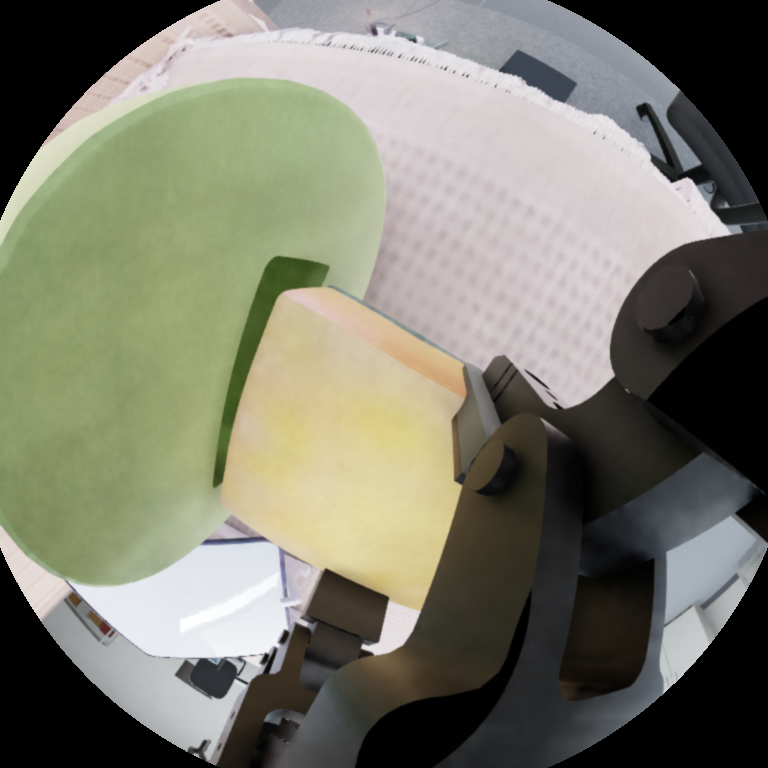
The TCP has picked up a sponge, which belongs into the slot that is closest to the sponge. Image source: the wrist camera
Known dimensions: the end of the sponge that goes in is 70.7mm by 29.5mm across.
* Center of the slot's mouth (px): [260, 384]
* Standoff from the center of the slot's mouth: 3 mm
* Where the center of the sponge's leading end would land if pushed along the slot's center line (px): [252, 397]
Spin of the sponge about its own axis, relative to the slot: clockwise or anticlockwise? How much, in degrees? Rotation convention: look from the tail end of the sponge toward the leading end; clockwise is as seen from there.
1° anticlockwise
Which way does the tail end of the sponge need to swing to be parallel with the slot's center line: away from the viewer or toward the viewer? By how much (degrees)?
3° toward
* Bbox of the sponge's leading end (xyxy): [214, 283, 332, 504]
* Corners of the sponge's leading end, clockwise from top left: [273, 286], [332, 283], [260, 457], [214, 504]
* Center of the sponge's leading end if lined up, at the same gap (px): [269, 390]
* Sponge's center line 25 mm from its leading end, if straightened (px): [338, 452]
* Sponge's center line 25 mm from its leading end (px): [338, 453]
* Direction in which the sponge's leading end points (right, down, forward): [-0.86, -0.52, 0.00]
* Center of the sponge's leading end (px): [261, 403]
